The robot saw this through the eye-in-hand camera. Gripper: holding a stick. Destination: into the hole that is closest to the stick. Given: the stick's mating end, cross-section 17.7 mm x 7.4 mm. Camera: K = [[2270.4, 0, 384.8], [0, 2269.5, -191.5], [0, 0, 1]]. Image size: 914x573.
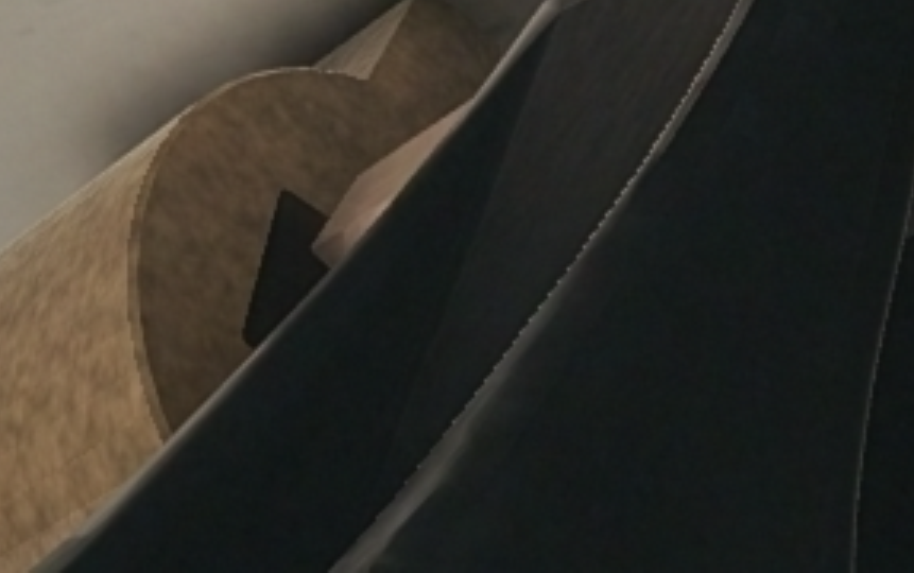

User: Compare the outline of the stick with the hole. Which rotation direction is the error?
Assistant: Clockwise
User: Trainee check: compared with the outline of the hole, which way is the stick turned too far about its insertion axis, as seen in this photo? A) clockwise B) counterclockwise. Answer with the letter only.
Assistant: A
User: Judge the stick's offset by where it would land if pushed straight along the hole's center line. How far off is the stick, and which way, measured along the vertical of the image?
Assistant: 1.7 mm toward the top
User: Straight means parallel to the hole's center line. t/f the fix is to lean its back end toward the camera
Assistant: false
